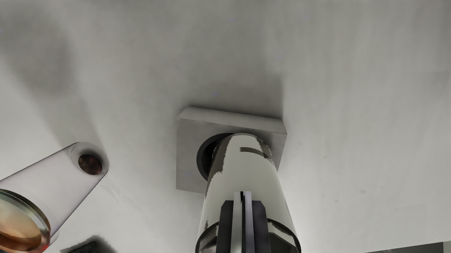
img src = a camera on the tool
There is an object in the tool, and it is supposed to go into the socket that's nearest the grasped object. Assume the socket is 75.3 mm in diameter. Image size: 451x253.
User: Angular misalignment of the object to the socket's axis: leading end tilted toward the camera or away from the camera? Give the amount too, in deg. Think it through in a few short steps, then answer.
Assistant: If it were straight, the object would be seen about 33° from end-on
It's seen about 32° from end-on
Its tail end leans 33 - 32 = 1° toward the camera, so its leading end points away from the camera
Final answer: away, 1 degree
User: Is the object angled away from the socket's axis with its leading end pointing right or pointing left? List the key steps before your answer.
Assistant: Leading end at [241, 160]
50 mm back along its center line: [243, 186]
If it were straight, that would be at [239, 187]
The difference has a component of 3.7 px right
At about 1.0 px/mm, that's 3.7 / 1.0 = 3.7 mm
Its tail end leans asin(3.7 / 50) = 4° that way, so its leading end points left
Final answer: left
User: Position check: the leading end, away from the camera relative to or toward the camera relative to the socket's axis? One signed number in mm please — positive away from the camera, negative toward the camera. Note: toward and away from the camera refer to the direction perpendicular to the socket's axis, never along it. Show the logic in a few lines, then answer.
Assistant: Leading end at [241, 160], socket at [229, 163]
Gap along the axis ≈ 11.5 mm
Pushed straight in, it lands at [242, 155]
Its miss has a component of 9.5 px toward the camera
Scale that way ≈ 0.66 px/mm
Offset = 9.5 / 0.66 = 14.4 mm
Final answer: -14.4
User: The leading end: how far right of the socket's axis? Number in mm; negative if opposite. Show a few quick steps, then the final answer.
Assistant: Leading end at [241, 160], socket at [229, 163]
Gap along the axis ≈ 11.5 mm
Pushed straight in, it lands at [242, 155]
Its miss has a component of 11.3 px right
Scale that way ≈ 0.78 px/mm
Offset = 11.3 / 0.78 = 14.5 mm
Final answer: 14.5
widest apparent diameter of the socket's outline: 58 px
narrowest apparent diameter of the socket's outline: 48 px
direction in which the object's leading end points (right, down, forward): [0.04, -0.38, 0.92]
